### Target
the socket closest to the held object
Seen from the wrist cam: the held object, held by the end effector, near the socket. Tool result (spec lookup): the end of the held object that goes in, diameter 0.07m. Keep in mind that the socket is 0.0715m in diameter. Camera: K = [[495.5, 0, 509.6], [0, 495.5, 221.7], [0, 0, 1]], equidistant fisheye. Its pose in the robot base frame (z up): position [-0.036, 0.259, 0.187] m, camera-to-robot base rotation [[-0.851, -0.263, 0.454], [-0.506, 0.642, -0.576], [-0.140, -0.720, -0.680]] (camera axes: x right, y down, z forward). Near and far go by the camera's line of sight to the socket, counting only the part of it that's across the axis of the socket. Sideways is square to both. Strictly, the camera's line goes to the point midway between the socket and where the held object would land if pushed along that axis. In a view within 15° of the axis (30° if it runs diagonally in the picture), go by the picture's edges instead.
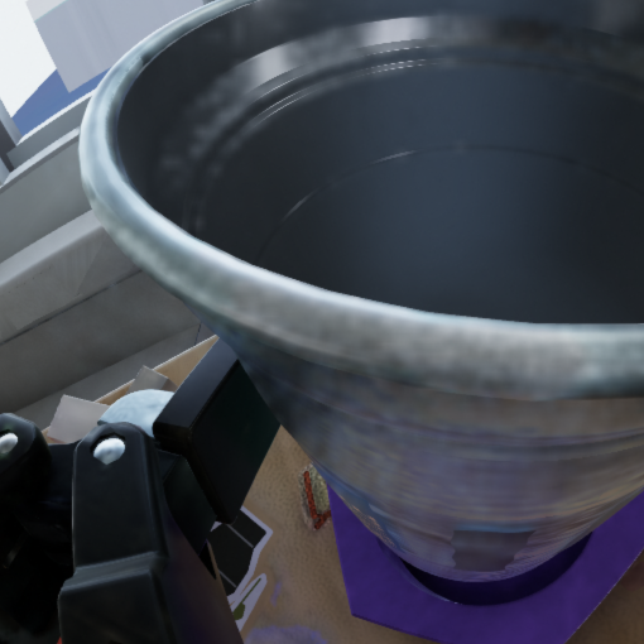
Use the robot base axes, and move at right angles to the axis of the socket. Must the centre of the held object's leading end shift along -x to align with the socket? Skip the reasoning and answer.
Yes

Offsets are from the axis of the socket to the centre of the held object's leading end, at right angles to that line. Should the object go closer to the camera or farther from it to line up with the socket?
Closer

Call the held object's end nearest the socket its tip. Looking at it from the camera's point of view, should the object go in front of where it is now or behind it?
front

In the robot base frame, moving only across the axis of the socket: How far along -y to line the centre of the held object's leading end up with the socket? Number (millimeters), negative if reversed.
-3

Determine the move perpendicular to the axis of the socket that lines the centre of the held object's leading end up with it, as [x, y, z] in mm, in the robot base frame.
[-1.9, 2.8, 0.0]

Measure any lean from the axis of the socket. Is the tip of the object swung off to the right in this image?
No.

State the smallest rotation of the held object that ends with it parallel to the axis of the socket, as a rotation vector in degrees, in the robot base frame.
[-12, 9, 0]

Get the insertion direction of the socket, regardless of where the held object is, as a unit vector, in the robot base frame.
[0.00, 0.00, -1.00]
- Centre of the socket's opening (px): (479, 491)
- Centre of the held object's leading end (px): (474, 472)
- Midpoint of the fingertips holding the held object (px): (488, 334)
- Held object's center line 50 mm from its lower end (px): (482, 380)
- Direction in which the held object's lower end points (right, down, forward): [-0.09, 0.79, 0.61]
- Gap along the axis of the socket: 9 mm
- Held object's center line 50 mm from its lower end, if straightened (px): (425, 399)
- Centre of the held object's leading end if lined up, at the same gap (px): (474, 483)
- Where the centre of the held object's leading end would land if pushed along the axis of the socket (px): (479, 481)
